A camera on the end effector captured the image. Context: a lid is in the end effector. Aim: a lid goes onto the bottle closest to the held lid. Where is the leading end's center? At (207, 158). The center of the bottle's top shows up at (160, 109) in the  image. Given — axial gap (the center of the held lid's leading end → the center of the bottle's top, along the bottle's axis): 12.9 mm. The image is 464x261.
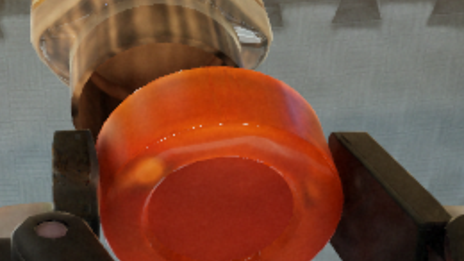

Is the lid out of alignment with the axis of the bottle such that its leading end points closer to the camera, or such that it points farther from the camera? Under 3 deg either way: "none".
none
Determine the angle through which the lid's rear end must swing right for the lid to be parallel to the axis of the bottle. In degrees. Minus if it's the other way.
-2
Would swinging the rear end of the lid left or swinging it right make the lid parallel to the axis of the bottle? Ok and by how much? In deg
left, 2 deg
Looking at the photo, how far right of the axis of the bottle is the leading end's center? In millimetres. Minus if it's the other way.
+7.6
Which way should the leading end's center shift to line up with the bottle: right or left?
left
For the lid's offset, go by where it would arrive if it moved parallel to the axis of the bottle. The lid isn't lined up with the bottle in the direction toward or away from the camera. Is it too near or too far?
Too far
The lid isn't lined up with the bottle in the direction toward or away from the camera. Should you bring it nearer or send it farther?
Nearer
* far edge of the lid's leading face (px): (219, 237)
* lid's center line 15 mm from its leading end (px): (221, 215)
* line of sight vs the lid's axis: 43 deg
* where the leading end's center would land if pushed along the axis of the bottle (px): (198, 113)
